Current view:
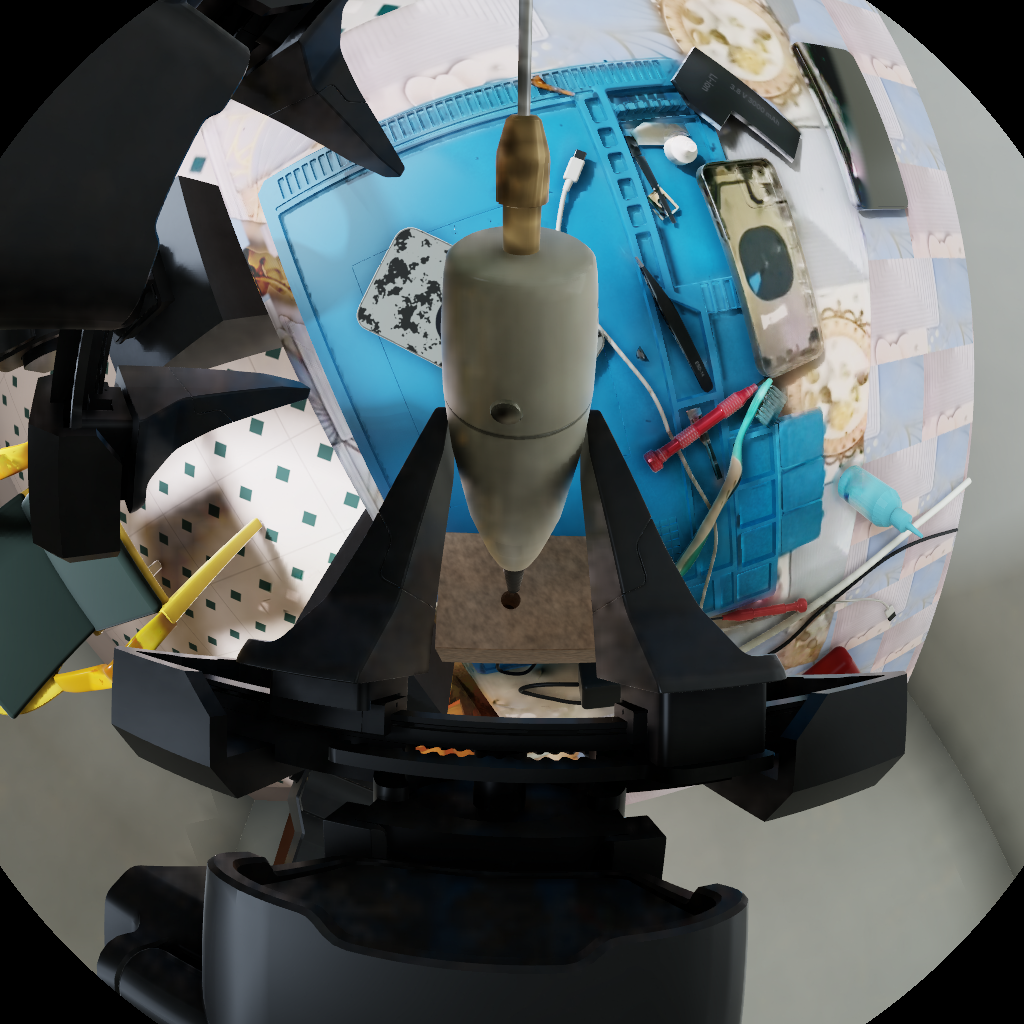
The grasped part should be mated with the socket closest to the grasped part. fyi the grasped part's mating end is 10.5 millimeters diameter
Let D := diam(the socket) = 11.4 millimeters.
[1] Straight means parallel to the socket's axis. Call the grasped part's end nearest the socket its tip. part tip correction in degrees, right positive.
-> -5
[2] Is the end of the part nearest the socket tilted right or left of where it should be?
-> right
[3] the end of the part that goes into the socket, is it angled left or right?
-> right
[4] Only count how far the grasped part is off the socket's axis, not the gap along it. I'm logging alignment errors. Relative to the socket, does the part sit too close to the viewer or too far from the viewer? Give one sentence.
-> It sits too close to the viewer.
